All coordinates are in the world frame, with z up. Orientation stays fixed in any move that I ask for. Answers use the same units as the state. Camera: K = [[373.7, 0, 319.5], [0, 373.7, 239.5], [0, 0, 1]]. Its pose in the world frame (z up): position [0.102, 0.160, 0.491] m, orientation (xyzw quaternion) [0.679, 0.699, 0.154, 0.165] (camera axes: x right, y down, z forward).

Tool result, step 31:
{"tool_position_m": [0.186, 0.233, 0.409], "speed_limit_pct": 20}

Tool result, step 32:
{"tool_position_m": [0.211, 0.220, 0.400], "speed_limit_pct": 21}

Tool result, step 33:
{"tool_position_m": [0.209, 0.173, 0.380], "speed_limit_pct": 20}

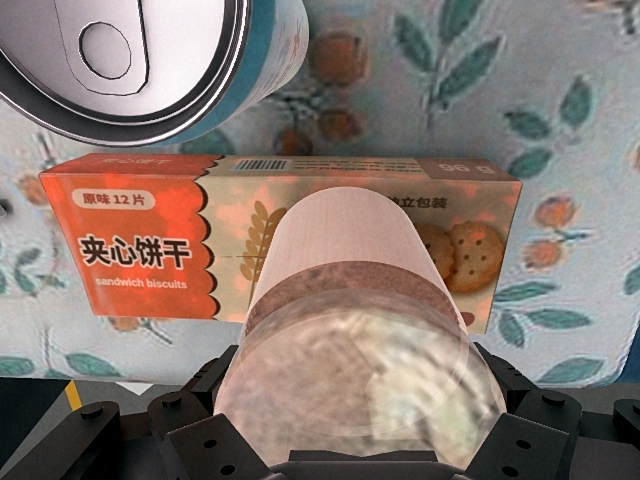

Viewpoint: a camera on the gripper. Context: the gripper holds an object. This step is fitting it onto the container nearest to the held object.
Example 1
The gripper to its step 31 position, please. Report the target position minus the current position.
[-0.023, 0.060, 0.029]

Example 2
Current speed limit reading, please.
20%

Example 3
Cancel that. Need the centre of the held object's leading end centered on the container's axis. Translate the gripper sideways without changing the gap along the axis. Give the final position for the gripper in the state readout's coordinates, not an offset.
[0.205, 0.173, 0.380]
